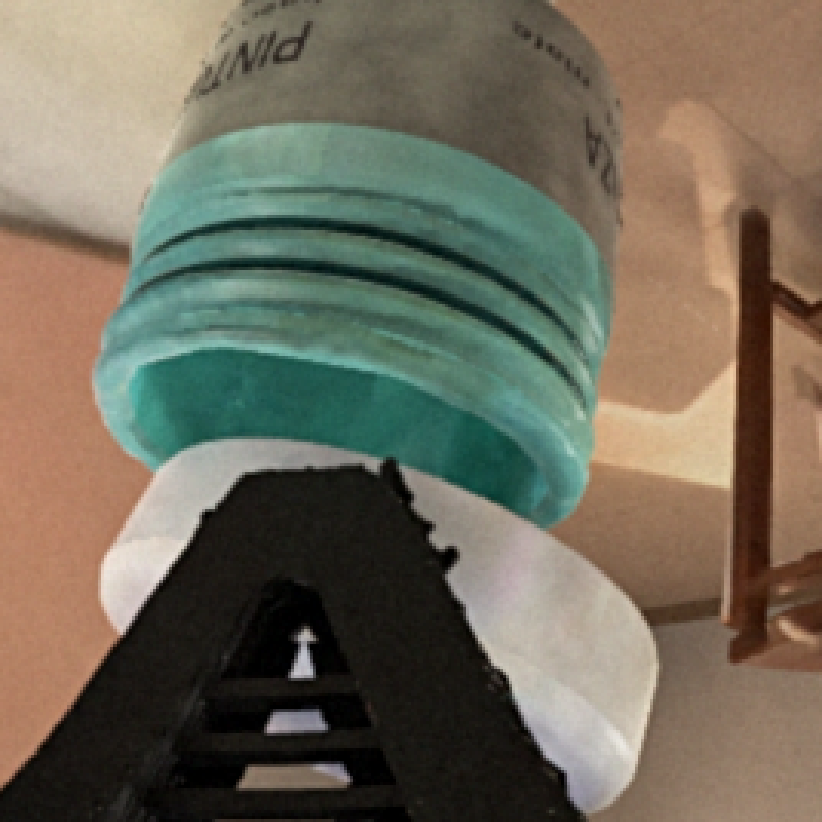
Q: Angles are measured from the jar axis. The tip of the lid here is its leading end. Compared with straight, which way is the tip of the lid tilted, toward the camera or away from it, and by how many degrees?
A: Away from the camera, 9.9°
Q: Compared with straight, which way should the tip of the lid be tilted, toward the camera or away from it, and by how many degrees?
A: Toward the camera, 9.9°
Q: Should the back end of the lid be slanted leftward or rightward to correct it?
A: It should be slanted rightward.
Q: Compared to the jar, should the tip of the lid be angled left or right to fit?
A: Left.
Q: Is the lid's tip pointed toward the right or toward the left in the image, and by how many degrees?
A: Toward the right, 11.9°
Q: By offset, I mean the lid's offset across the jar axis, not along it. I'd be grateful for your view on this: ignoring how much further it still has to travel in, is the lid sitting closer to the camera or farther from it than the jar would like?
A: farther
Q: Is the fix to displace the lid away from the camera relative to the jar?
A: No
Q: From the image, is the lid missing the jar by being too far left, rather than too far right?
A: No
